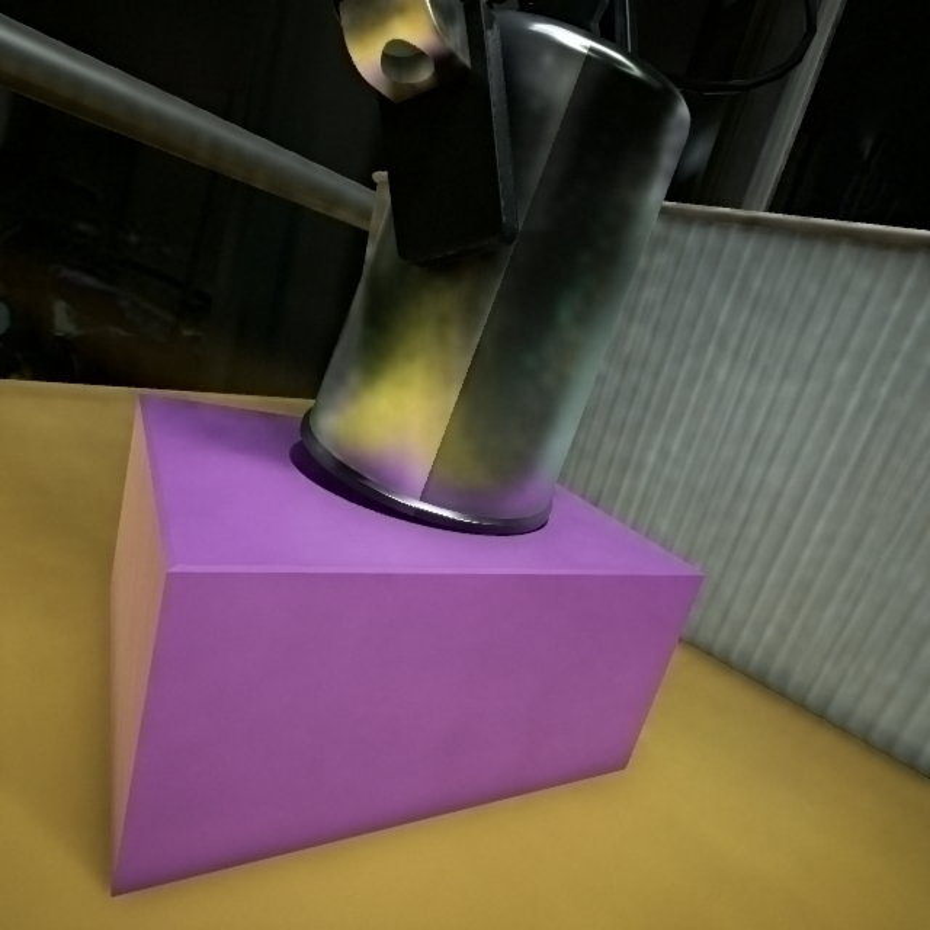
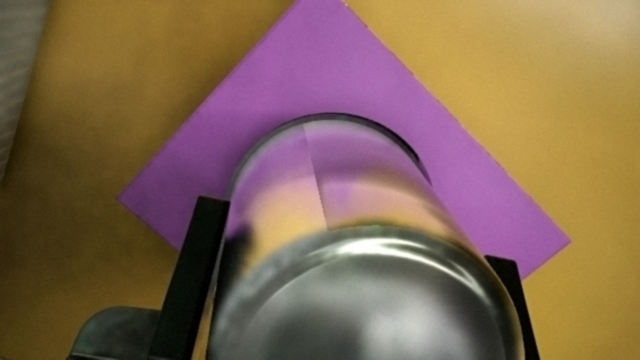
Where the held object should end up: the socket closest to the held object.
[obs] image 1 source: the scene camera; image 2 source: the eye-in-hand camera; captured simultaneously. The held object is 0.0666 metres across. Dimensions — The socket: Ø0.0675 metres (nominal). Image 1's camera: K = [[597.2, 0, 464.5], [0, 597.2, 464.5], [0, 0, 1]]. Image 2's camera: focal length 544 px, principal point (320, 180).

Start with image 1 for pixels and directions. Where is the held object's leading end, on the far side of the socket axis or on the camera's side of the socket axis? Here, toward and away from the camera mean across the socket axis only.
Far side
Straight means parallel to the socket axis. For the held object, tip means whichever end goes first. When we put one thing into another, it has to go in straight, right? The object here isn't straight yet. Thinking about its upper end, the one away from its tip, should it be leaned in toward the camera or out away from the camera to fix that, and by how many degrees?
Out away from the camera, 6 degrees.
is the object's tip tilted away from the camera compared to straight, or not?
yes
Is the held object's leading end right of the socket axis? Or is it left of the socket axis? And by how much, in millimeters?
Right, 1 mm
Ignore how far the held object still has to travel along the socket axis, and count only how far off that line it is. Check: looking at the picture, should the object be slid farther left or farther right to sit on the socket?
Farther left
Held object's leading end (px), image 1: (430, 461)
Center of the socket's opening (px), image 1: (422, 478)
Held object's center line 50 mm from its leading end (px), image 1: (501, 270)
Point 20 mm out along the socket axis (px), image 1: (443, 404)
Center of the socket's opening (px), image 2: (331, 213)
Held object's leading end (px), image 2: (328, 218)
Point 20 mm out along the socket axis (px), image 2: (330, 239)
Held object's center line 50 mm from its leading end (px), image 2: (344, 280)
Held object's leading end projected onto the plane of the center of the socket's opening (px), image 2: (329, 212)
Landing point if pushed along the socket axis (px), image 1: (425, 478)
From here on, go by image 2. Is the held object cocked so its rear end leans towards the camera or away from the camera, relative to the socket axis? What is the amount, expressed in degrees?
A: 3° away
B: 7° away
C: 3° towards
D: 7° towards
D
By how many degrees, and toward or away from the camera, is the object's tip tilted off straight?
7 degrees, away from the camera.
